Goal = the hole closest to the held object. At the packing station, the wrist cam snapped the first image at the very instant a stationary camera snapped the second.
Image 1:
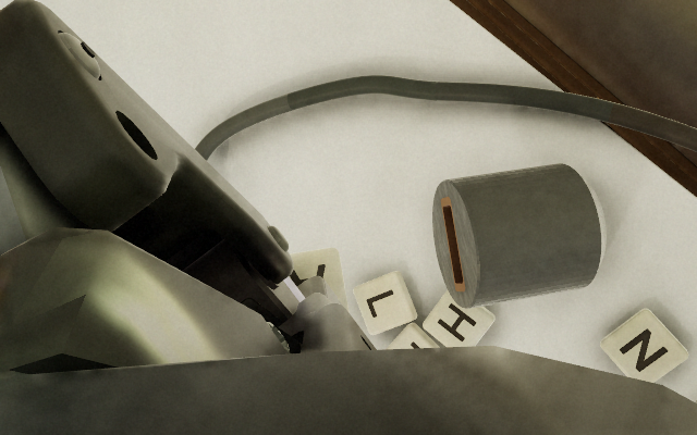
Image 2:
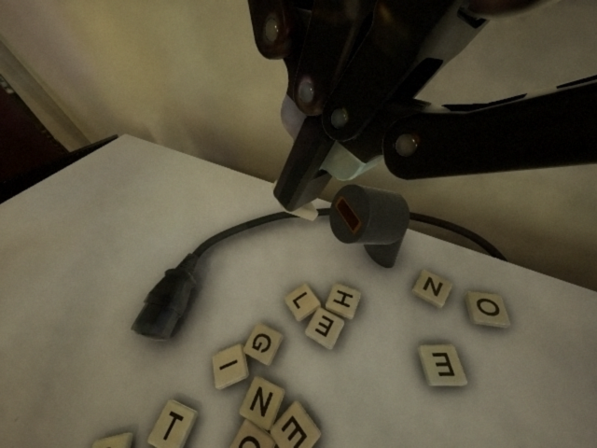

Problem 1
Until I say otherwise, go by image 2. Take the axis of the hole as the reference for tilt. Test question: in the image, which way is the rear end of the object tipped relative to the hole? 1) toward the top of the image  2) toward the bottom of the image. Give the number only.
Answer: 1
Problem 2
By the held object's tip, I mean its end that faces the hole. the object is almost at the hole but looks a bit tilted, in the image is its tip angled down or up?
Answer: its tip is angled down.
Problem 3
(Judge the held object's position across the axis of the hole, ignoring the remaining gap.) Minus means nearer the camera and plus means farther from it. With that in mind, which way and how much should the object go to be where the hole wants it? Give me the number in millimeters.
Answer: +9 mm
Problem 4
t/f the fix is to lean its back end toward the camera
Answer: false
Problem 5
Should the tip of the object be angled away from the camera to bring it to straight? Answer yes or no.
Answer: no
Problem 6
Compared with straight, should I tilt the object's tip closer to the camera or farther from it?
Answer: Closer to the camera.
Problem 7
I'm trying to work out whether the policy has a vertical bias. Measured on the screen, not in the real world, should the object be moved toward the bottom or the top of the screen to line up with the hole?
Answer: Bottom
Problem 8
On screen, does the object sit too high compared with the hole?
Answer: Yes
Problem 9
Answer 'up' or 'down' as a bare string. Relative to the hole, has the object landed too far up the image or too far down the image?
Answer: up
